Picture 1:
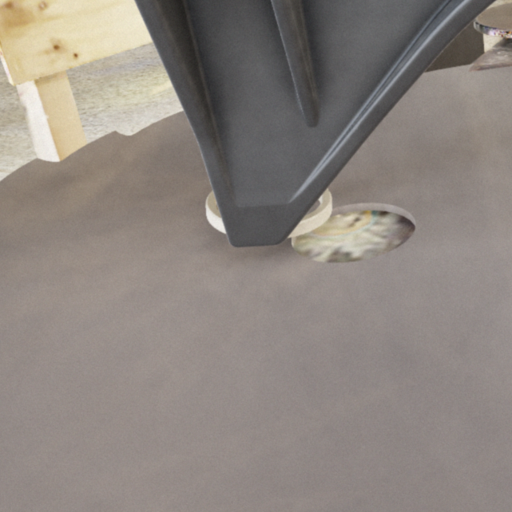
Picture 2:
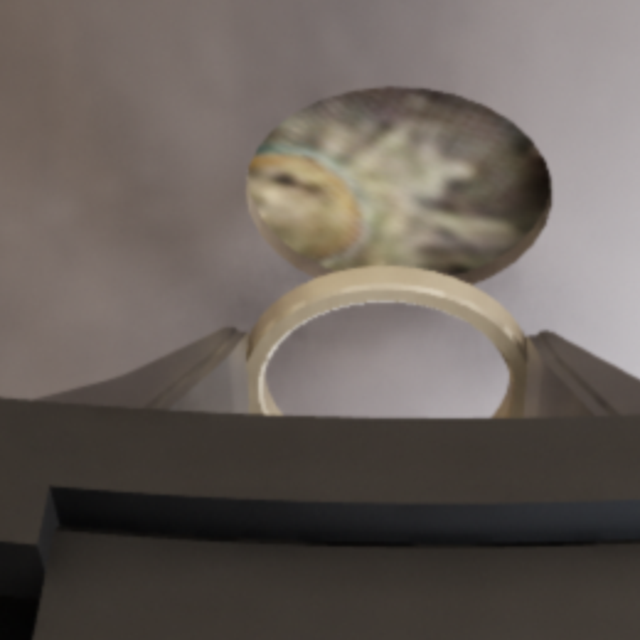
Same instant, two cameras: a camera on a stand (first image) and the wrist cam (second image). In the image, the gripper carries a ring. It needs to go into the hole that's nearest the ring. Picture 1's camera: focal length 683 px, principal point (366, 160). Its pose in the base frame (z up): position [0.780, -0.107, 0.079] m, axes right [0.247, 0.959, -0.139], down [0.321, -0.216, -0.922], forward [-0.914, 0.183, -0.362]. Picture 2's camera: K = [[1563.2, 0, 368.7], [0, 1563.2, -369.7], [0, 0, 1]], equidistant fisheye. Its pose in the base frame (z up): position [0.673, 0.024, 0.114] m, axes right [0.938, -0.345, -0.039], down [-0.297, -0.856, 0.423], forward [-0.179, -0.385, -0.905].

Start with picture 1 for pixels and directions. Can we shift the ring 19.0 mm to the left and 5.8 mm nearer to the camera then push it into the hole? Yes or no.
No. That move goes the wrong way. Swing the ring's tail end 9° to the left and 3° further from the camera, pivoting on its leading end. Shift the ring 19.0 mm to the right and 5.8 mm nearer to the camera. Then slide it straight in.

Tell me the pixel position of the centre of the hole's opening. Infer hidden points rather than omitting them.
(353, 230)

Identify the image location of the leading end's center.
(269, 209)

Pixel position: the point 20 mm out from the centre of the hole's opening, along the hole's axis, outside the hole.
(340, 154)

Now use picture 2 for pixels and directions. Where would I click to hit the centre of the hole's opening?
(399, 199)

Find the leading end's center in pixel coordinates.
(387, 373)

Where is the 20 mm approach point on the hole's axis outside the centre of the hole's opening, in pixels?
(393, 353)

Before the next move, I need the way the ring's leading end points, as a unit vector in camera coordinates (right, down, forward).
[0.02, -0.27, 0.96]

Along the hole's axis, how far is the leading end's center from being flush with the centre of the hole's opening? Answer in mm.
7.1 mm

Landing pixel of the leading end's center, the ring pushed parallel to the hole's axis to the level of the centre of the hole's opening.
(389, 323)

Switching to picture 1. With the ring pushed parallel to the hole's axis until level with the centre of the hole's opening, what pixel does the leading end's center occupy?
(275, 235)

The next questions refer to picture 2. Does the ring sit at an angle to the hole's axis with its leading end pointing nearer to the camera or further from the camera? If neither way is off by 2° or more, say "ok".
further

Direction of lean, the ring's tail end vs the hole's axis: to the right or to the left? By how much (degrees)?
right, 1°
